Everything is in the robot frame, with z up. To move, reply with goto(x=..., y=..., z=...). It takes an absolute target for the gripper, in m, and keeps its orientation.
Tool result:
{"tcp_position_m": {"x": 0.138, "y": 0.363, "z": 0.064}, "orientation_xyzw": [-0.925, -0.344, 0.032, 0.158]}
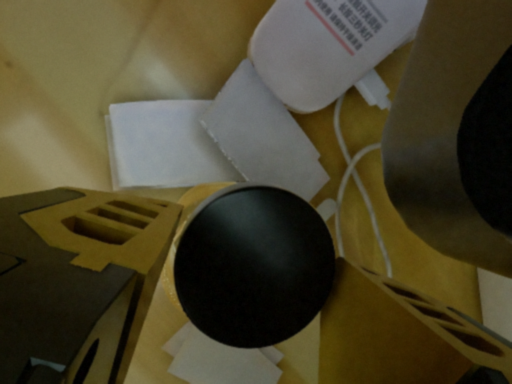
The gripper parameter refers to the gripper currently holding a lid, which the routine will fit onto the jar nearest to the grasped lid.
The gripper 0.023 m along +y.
goto(x=0.138, y=0.386, z=0.064)
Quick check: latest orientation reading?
[-0.925, -0.344, 0.032, 0.158]
